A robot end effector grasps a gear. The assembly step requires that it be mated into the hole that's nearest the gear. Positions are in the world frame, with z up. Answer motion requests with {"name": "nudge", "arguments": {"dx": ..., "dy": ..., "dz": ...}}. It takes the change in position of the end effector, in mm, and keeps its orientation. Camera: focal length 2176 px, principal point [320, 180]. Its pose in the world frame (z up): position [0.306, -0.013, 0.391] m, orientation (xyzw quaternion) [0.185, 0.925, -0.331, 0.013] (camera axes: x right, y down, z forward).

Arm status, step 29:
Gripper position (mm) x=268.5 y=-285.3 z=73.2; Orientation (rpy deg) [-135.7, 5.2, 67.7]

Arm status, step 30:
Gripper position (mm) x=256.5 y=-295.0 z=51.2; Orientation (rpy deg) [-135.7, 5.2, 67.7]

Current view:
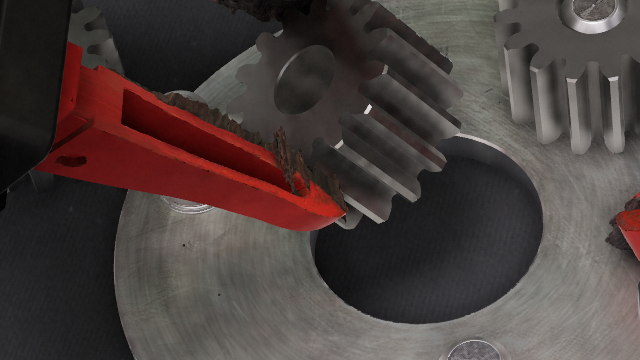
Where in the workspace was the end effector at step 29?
x=268.5 y=-285.3 z=73.2

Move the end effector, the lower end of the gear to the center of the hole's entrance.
{"name": "nudge", "arguments": {"dx": -5.0, "dy": 3.3, "dz": -29.4}}
